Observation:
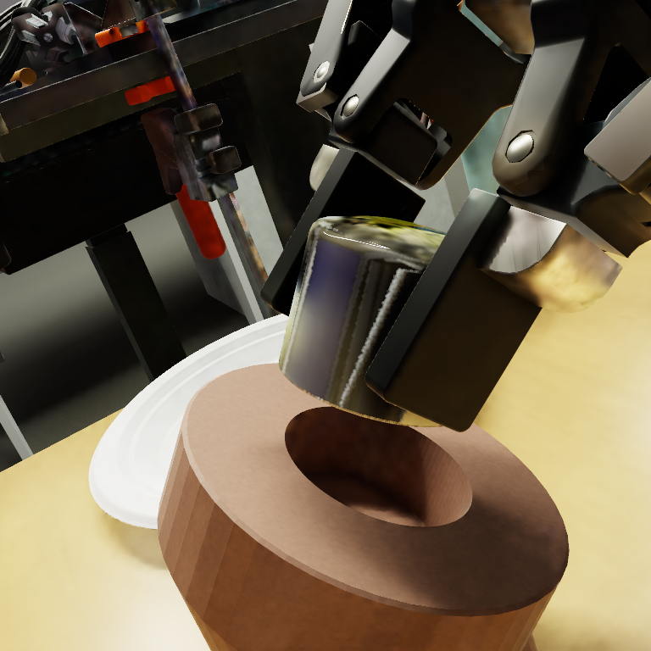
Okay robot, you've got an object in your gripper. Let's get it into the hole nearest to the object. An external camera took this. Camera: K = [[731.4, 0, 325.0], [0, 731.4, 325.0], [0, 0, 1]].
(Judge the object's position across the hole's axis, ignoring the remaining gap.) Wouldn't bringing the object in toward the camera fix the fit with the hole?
No
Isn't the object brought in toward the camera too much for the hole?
Yes
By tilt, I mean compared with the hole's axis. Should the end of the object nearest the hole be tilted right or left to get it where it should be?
left
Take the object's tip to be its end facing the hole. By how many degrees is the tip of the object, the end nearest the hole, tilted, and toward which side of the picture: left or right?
5.7° to the right
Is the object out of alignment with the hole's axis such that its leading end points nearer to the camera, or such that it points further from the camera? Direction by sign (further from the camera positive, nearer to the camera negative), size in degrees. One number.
-5.7
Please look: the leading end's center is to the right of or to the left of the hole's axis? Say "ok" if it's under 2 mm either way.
Left
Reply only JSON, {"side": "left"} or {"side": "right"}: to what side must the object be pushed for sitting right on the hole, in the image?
{"side": "right"}
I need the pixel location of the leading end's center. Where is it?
[372, 385]
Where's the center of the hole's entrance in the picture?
[379, 460]
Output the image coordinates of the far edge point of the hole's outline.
[393, 419]
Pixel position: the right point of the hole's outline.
[472, 498]
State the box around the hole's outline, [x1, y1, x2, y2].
[285, 406, 471, 526]
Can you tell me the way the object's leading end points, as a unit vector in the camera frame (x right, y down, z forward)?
[-0.23, 0.94, 0.25]
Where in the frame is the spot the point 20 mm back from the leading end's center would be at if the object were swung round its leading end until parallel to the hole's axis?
[406, 295]
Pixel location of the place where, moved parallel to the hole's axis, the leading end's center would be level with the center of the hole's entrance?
[340, 469]
